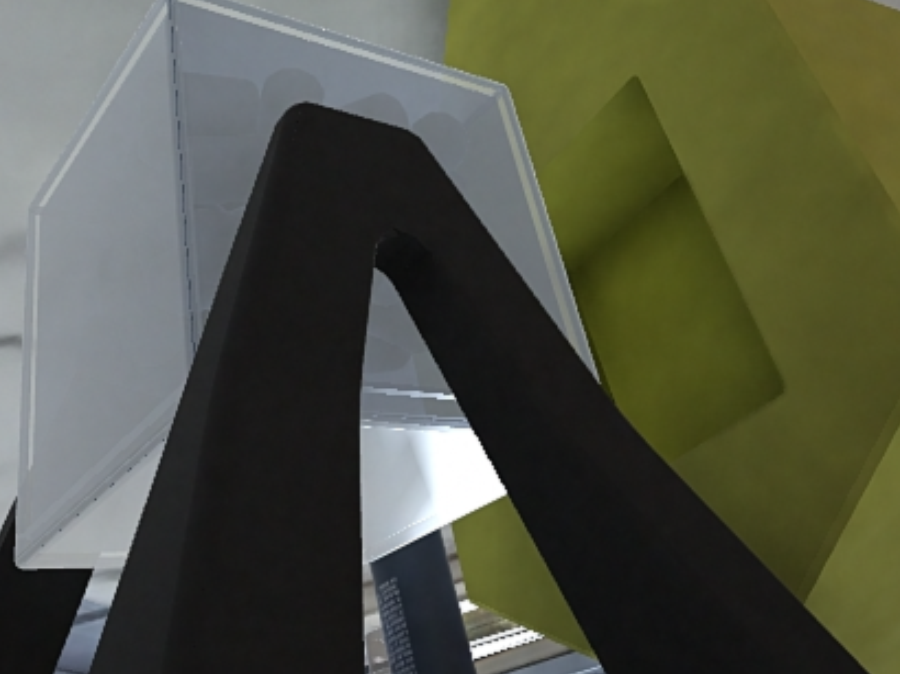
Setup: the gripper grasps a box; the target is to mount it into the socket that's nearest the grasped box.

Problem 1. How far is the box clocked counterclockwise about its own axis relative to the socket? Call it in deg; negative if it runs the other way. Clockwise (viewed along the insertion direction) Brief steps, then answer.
Across its leading end, its midline runs from (407, 179) to (480, 510)
Matched to the socket, that would run from (401, 184) to (488, 506)
So it's rolled about 4° clockwise
Final answer: -4

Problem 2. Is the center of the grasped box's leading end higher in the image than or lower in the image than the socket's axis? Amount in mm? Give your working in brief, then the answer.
Leading end at (440, 328), socket at (586, 310)
Gap along the axis ≈ 22.0 mm
Pushed straight in, it lands at (582, 341)
Its miss has a component of 30.8 px down in the image
Scale that way ≈ 7.78 px/mm
Offset = 30.8 / 7.78 = 4.0 mm
Final answer: 4.0 mm lower

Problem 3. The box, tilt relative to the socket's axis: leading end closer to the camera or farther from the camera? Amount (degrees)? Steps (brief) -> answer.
If it were straight, the box would be seen about 57° from end-on
It's seen about 52° from end-on
Its rear end leans 57 - 52 = 5° closer to the camera, so its leading end points farther from the camera
Final answer: 5 degrees farther

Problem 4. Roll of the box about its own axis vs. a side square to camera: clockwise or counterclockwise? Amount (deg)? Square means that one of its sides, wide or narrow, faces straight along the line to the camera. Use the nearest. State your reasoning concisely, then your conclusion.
Across its leading end, its midline runs from (407, 179) to (480, 510)
Square to the camera, that would run from (460, 152) to (418, 513)
So it's rolled about 30° counterclockwise
Final answer: 30 degrees counterclockwise

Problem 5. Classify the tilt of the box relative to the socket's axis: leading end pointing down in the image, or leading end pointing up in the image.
Down

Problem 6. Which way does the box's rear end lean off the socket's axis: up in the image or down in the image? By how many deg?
2 degrees up
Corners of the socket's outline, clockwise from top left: (636, 71), (787, 390), (536, 544), (457, 260)
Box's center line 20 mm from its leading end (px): (296, 308)
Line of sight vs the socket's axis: 49 degrees
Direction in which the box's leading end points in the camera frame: [0.84, 0.19, 0.51]
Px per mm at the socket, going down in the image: 7.7
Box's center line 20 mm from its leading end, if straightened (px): (288, 313)
